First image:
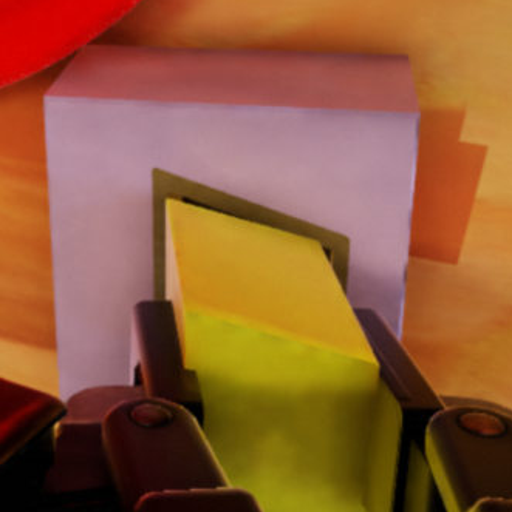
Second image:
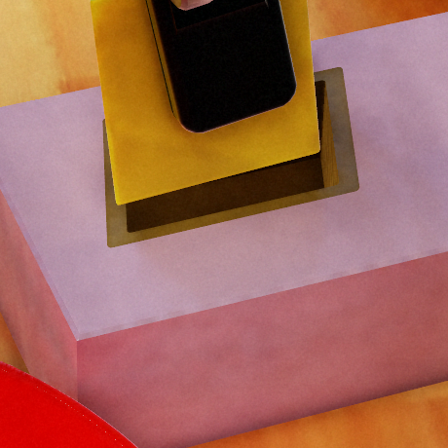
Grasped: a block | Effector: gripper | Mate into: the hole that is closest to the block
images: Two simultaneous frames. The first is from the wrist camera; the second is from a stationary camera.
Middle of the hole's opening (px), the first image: (246, 317)
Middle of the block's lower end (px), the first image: (240, 315)
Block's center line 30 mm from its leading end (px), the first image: (268, 414)
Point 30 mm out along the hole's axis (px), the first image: (231, 418)
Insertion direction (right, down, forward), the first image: [0.26, -0.35, 0.90]
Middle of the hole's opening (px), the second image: (229, 153)
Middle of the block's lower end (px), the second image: (216, 142)
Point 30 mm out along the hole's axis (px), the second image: (233, 20)
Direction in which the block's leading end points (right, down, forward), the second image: [0.09, 0.86, 0.50]
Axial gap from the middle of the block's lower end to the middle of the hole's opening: 0.40 cm
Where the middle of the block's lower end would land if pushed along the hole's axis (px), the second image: (216, 159)
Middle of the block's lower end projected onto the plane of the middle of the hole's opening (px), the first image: (242, 303)

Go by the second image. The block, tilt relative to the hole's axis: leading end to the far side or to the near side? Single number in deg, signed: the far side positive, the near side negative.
-11

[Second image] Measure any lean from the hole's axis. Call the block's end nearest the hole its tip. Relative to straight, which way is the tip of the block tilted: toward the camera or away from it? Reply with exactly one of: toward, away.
toward

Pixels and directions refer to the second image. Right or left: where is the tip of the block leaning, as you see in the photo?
right

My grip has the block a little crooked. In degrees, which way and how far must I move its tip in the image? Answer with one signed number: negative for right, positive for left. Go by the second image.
7°

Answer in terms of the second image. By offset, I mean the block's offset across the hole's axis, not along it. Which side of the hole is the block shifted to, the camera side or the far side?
The camera side, 1.9 mm.

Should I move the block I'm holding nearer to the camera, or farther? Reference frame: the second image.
I should move it farther.

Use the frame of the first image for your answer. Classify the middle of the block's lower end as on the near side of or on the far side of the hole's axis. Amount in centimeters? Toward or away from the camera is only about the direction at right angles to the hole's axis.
Near side, 0.28 cm

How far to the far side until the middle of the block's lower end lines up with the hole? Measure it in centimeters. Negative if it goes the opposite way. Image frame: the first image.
0.28
